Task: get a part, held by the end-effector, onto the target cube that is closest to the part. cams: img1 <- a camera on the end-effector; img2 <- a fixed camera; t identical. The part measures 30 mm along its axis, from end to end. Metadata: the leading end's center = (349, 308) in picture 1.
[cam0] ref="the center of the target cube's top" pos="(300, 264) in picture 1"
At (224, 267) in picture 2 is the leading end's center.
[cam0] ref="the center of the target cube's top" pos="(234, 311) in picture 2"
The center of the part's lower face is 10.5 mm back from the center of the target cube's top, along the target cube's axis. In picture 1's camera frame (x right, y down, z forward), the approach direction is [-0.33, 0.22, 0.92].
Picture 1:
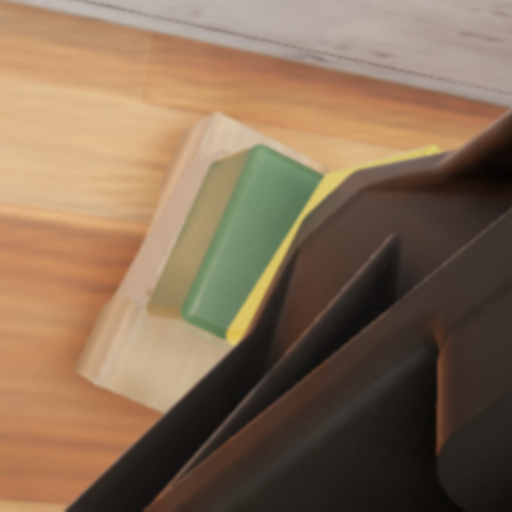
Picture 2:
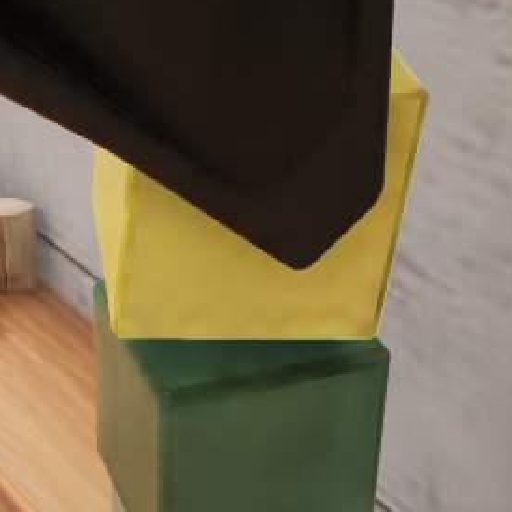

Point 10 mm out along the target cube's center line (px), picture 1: (323, 264)
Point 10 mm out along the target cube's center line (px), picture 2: (236, 242)
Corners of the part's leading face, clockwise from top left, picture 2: (90, 203), (315, 207), (380, 342), (112, 341)
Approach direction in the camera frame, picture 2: [0.02, 0.91, 0.41]
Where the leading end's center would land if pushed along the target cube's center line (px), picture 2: (222, 343)
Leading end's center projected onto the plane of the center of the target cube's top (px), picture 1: (323, 305)

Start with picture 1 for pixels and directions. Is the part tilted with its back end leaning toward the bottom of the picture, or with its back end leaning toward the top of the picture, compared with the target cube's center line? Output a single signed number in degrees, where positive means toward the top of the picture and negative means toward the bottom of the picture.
3

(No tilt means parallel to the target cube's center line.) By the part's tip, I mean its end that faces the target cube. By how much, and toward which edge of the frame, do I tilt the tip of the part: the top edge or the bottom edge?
3° toward the top edge

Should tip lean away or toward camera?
away

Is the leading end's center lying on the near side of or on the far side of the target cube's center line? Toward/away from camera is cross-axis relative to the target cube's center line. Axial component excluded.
Far side

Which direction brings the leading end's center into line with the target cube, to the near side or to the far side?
Near side

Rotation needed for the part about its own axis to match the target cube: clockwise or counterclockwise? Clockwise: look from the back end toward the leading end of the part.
Counterclockwise

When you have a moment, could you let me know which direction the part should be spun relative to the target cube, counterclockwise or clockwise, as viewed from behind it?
Counterclockwise

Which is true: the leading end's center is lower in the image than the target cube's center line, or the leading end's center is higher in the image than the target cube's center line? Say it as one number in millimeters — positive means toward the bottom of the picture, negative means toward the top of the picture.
6.0

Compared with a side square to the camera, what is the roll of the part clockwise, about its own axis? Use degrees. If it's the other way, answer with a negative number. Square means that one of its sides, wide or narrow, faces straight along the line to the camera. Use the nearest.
35

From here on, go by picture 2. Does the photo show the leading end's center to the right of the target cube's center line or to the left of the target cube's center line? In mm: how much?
Left, 1.4 mm
